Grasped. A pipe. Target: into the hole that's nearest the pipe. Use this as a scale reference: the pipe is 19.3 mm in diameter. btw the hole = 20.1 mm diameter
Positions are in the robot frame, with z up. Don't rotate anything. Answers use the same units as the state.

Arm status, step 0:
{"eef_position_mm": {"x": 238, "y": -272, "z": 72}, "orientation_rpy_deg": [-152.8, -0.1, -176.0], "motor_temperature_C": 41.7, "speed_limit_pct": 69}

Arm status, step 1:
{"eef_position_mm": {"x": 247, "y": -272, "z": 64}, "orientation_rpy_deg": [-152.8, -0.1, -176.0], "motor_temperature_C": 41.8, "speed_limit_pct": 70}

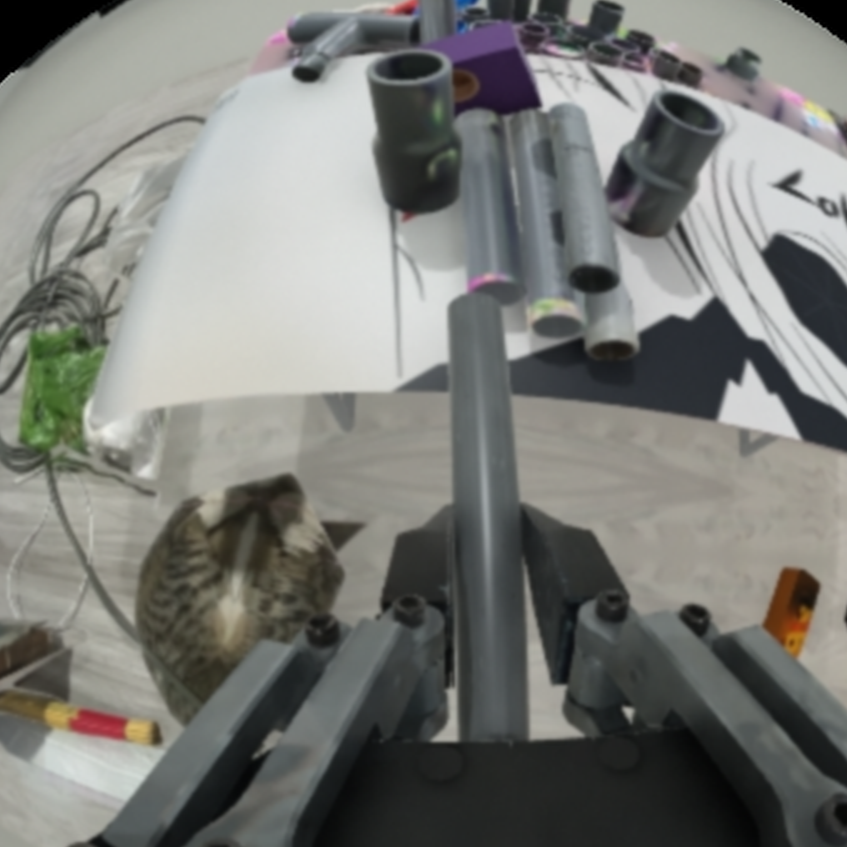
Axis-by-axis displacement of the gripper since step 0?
{"x": 9, "y": 0, "z": -8}
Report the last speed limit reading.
70%
